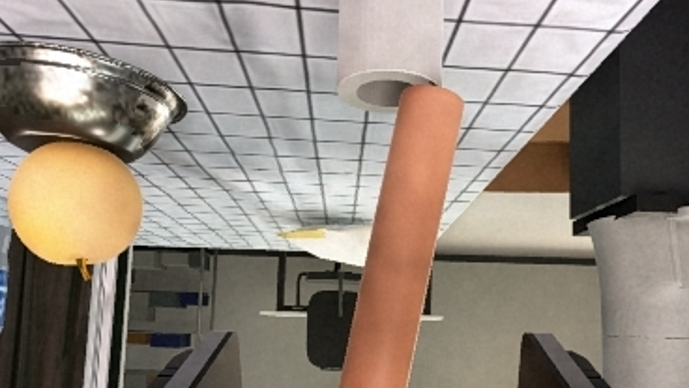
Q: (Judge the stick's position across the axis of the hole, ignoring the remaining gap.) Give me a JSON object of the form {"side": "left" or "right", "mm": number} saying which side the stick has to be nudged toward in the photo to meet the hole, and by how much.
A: {"side": "left", "mm": 18}
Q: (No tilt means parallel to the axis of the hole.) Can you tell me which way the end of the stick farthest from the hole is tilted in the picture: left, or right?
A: Left
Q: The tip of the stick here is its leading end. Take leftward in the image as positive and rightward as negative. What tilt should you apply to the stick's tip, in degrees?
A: 9.9°
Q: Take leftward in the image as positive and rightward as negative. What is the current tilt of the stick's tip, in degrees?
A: -9.9°
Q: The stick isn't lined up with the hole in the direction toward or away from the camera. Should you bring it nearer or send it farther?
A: Farther
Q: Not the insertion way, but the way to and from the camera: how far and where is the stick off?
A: 4 mm too close to the camera
